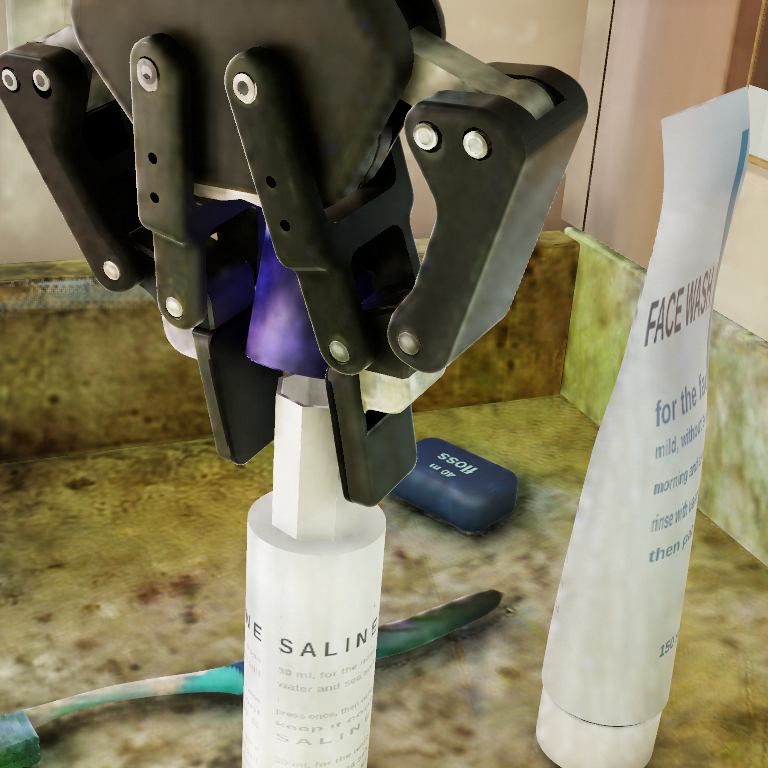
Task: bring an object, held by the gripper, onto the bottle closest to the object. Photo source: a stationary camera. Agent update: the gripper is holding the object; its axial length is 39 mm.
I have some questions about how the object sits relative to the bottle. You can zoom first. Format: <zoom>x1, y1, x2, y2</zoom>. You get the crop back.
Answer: <zoom>210, 260, 440, 490</zoom>
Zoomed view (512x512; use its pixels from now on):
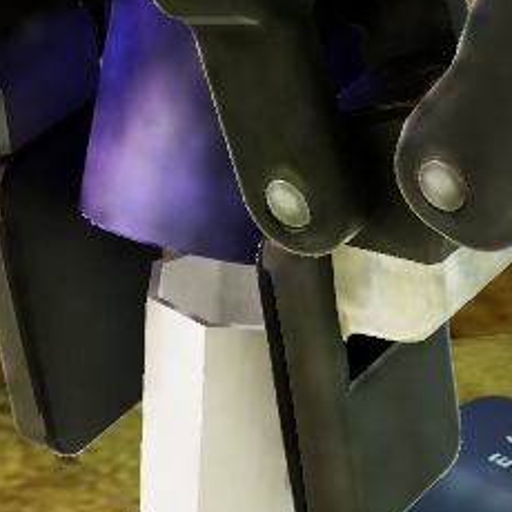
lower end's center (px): (243, 234)
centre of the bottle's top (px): (252, 284)
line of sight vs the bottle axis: 65°
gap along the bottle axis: 6.6 mm
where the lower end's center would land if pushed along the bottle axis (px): (240, 291)
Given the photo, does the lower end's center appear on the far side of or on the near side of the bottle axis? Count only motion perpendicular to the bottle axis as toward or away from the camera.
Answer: near side
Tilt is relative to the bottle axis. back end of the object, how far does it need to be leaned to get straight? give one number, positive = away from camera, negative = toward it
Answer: -14°
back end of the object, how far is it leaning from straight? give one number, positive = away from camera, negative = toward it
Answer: +14°
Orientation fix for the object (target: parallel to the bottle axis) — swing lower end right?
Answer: yes
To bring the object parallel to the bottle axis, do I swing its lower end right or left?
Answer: right
